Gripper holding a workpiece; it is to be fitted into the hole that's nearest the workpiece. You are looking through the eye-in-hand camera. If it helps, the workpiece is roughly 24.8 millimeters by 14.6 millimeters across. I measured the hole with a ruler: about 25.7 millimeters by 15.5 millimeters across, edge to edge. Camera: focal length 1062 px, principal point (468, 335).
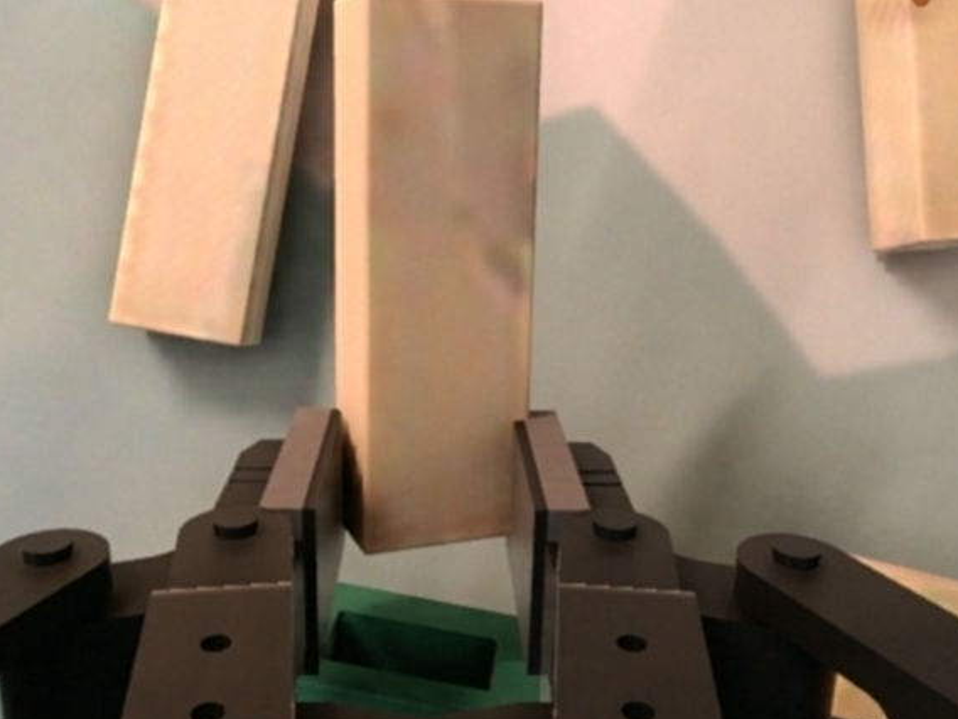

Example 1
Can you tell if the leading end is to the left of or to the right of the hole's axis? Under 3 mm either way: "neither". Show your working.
Leading end at (430, 527), hole at (412, 648)
Gap along the axis ≈ 20.1 mm
Pushed straight in, it lands at (409, 648)
Its miss has a component of 2.6 px to the left
Scale that way ≈ 6.56 px/mm
Offset = 2.6 / 6.56 = 0.4 mm
Final answer: neither
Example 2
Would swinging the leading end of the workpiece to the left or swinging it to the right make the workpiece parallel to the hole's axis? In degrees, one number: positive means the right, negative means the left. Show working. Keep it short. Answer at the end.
Leading end at (430, 527)
50 mm back along its center line: (435, 187)
If it were straight, that would be at (487, 193)
The difference has a component of 52.2 px to the left
At about 7.24 px/mm, that's 52.2 / 7.24 = 7.2 mm
Its back end leans asin(7.2 / 50) = 8° that way, so its leading end points to the right
Final answer: -8
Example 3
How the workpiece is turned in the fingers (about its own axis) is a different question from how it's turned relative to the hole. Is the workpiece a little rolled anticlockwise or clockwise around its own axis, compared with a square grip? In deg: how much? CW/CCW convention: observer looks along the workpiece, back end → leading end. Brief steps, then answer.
Across its leading end, its midline runs from (349, 538) to (506, 517)
Square in the fingers, that would run from (346, 526) to (513, 528)
So it's rolled about 20° anticlockwise
Final answer: Anticlockwise, 20 deg
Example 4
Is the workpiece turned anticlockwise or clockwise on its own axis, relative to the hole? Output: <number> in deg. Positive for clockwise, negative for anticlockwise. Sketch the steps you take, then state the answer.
Across its leading end, its midline runs from (349, 538) to (506, 517)
Matched to the hole, that would run from (347, 523) to (513, 531)
So it's rolled about 27° anticlockwise
Final answer: -27
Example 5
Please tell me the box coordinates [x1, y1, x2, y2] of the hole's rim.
[318, 609, 497, 692]
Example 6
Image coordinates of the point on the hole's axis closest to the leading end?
(432, 527)
